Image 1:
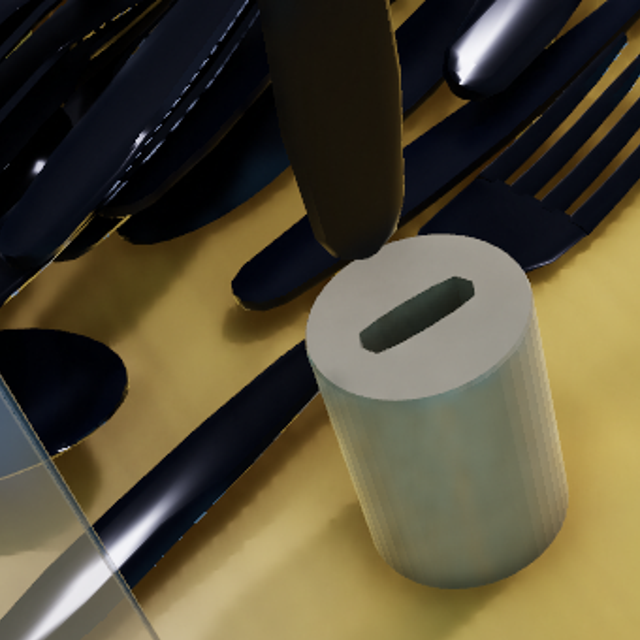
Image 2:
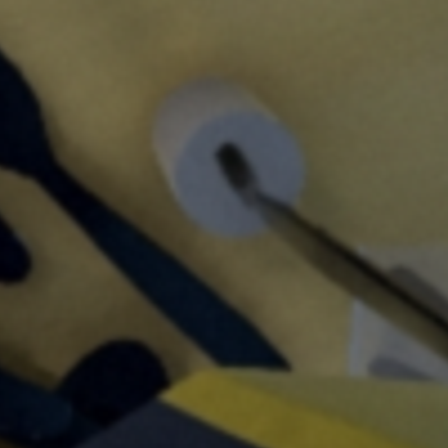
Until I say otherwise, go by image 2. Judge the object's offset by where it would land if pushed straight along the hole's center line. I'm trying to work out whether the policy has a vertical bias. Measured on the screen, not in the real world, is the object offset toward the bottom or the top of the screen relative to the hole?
Bottom

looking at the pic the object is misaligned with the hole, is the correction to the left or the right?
to the left

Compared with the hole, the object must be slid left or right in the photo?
Left

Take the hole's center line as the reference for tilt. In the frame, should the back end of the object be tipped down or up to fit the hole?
down

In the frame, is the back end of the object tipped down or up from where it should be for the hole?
up

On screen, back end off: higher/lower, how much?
Higher, 4°

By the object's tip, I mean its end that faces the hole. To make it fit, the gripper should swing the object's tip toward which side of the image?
Right

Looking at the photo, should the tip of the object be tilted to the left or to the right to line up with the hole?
To the right.
